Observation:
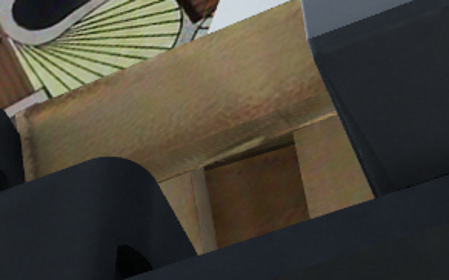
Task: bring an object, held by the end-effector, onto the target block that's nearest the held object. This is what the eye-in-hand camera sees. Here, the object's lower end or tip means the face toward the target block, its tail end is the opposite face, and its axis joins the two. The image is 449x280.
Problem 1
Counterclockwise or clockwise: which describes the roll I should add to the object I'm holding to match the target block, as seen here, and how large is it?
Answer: Clockwise, 5°.
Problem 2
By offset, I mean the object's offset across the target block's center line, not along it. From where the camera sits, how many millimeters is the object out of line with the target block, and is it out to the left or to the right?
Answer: 1.7 mm, to the left
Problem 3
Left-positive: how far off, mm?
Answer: 1.7 mm
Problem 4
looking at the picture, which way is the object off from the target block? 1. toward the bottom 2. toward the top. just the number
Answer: 2
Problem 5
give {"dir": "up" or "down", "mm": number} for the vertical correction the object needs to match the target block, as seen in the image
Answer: {"dir": "down", "mm": 2.2}
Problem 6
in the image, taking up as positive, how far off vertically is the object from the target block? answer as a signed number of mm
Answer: +2.2 mm
